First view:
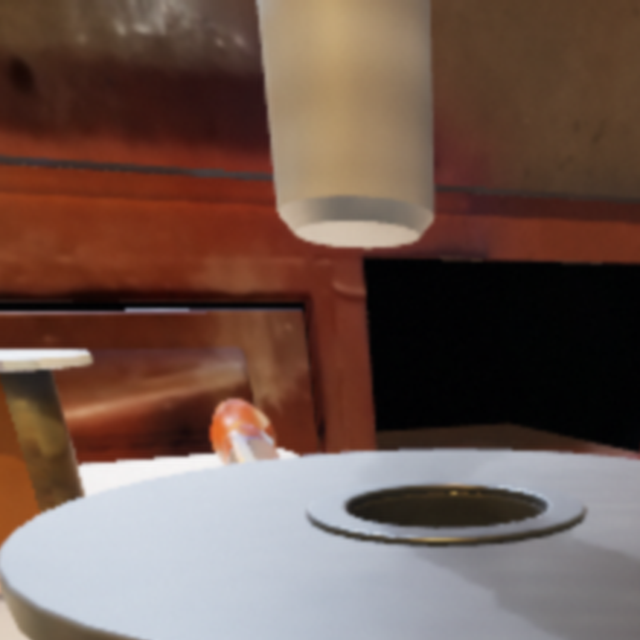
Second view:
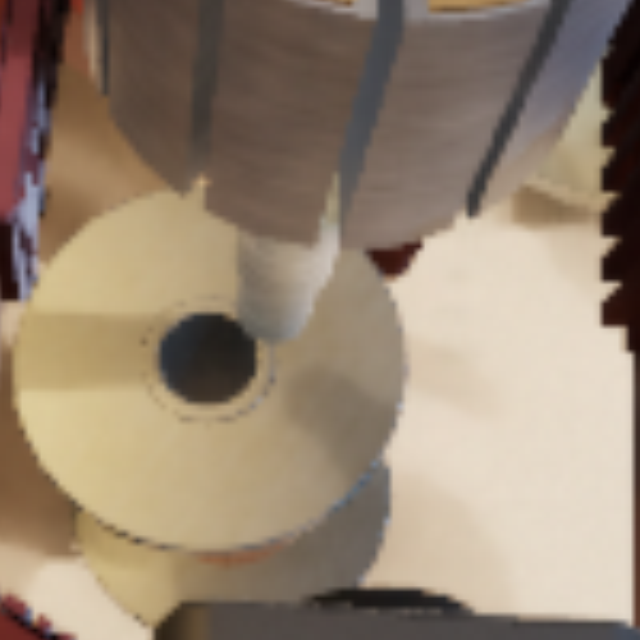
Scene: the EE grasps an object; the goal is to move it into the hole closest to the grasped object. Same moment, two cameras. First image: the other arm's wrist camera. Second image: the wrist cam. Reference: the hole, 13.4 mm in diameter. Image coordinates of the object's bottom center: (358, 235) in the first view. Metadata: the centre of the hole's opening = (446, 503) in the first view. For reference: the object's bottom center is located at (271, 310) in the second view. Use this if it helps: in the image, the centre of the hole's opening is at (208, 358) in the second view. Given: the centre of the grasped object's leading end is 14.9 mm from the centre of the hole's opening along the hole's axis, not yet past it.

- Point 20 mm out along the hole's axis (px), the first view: (438, 104)
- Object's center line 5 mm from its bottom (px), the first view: (352, 134)
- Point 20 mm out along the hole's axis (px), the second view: (199, 301)
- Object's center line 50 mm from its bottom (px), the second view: (306, 151)
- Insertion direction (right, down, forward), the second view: [-0.08, 0.53, 0.84]
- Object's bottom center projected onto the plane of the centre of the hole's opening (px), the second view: (274, 351)
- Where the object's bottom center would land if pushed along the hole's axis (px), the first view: (375, 483)
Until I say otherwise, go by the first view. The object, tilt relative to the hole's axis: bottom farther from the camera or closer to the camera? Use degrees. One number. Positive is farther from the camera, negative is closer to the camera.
-7
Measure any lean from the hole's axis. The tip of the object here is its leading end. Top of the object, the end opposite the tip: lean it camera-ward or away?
Camera-ward
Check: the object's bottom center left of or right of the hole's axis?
Left
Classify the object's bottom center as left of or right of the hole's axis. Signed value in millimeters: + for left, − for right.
5.1
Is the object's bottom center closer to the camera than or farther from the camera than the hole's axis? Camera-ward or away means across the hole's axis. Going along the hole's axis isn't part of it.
Farther
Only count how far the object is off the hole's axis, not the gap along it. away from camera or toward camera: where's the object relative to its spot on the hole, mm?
away from camera, 7.7 mm
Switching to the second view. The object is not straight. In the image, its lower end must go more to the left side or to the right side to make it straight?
right
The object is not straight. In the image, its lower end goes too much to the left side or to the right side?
left
